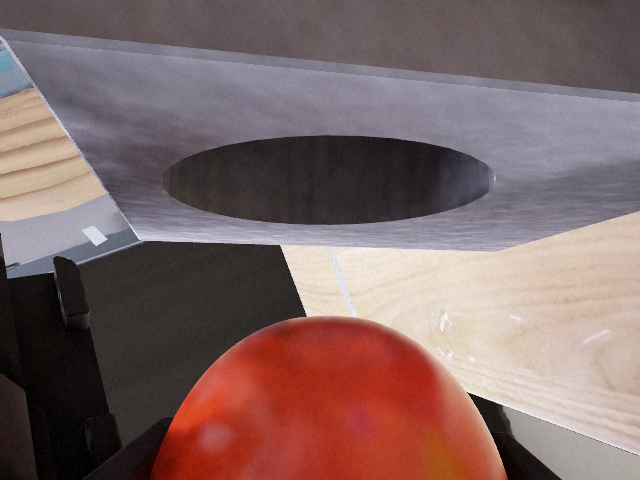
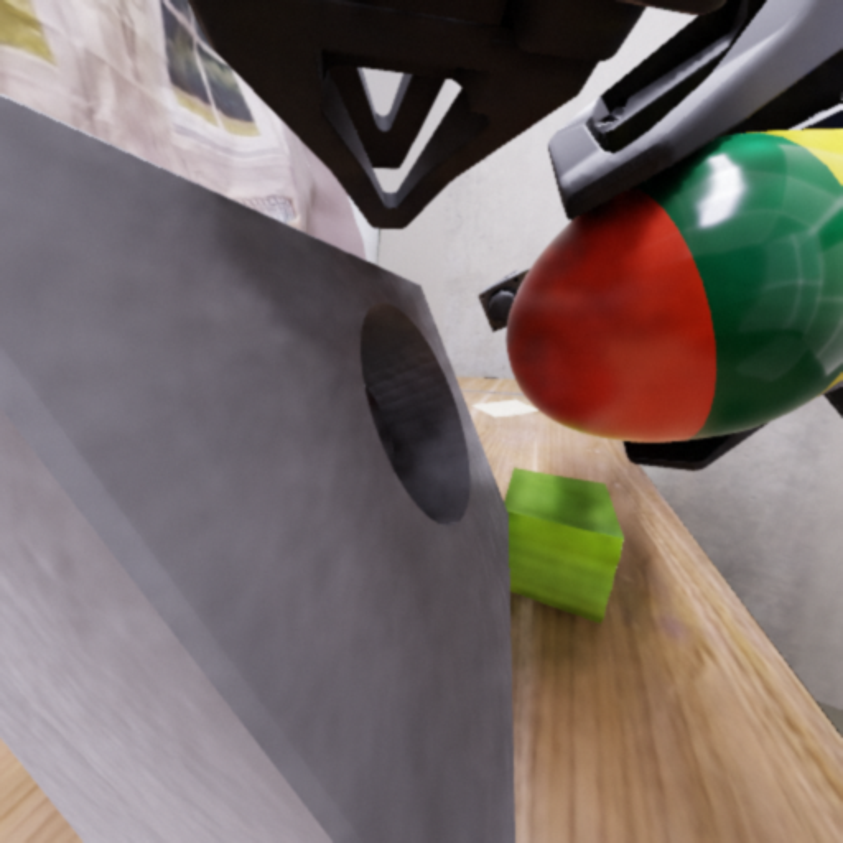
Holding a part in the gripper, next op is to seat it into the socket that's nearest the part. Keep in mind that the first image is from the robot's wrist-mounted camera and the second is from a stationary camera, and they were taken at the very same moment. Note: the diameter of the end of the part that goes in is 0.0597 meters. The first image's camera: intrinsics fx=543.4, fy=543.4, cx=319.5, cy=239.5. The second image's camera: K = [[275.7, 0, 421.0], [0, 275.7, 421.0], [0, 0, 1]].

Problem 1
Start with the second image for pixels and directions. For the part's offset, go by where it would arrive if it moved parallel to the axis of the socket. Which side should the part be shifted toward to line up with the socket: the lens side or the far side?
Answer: the lens side
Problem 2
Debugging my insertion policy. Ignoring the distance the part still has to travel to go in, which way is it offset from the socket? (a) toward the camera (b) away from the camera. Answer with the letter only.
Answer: b
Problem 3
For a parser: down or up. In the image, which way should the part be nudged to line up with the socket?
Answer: down
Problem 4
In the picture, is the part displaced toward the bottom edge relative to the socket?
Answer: No
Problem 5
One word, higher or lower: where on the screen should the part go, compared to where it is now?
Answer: lower
